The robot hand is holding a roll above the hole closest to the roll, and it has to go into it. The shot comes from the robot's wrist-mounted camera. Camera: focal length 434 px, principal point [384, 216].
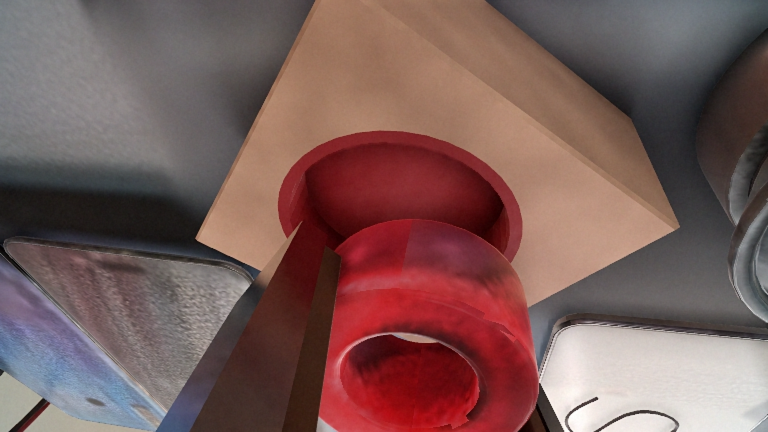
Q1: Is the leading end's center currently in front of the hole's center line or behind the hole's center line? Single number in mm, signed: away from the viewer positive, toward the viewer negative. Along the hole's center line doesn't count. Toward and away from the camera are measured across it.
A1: 6.0
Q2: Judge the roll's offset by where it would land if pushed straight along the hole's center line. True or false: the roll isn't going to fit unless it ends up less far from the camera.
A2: True
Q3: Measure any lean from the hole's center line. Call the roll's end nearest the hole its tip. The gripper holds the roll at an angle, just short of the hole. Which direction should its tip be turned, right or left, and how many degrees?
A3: Left, 2 degrees
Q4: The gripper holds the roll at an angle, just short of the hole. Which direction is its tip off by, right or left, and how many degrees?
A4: Right, 2 degrees
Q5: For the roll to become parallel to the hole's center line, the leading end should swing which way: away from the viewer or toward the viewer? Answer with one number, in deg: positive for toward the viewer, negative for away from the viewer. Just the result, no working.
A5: 14
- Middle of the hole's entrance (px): [396, 232]
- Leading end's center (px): [419, 303]
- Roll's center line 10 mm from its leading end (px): [412, 354]
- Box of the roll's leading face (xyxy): [320, 216, 525, 372]
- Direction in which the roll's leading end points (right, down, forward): [0.16, -0.51, 0.84]
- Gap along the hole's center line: 8.1 mm
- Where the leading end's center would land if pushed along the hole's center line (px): [423, 261]
